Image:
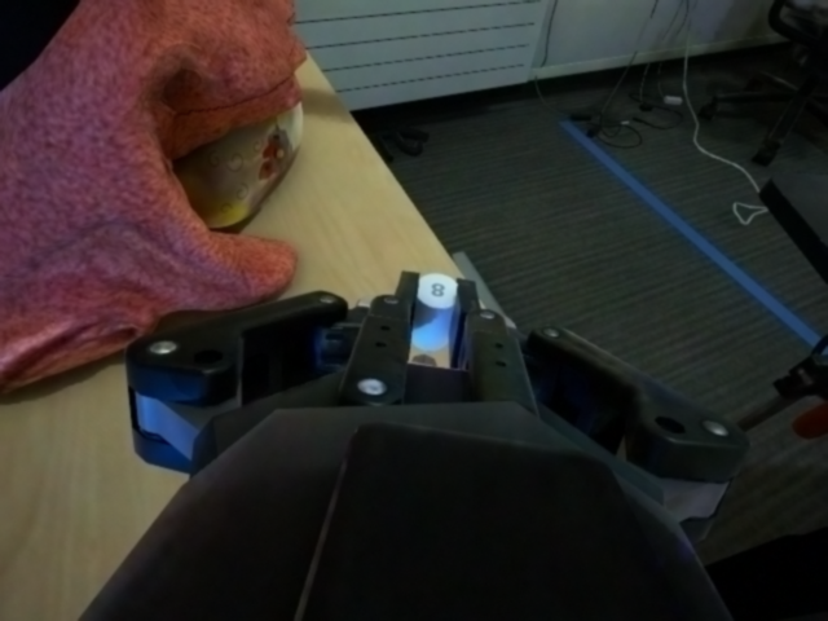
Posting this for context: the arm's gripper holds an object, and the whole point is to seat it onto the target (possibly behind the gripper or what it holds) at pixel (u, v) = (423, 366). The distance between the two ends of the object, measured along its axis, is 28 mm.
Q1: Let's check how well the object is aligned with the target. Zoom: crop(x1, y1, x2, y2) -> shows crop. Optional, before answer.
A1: crop(340, 270, 520, 450)
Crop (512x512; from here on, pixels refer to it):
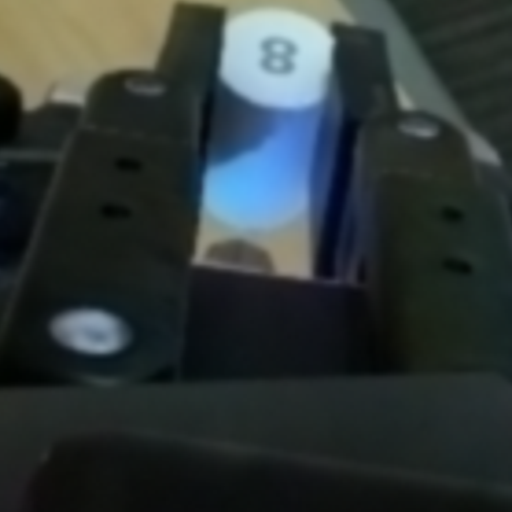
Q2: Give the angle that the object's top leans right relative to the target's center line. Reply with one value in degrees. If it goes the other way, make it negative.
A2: +1
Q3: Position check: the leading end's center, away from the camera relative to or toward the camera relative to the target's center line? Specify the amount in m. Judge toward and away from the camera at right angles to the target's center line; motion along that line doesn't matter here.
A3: Toward, 0.0030 m
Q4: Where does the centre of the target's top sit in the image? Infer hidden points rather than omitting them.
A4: (237, 272)
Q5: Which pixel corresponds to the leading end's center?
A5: (252, 177)
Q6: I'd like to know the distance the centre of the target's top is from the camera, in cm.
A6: 21.7 cm
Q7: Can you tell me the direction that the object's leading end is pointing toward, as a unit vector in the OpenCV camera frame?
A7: [-0.09, 0.61, 0.79]
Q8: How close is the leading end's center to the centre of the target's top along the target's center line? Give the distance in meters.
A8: 0.0311 m
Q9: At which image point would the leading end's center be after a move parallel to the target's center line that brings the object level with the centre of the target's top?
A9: (232, 287)
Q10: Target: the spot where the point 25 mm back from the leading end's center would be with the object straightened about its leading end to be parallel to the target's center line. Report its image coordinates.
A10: (272, 65)
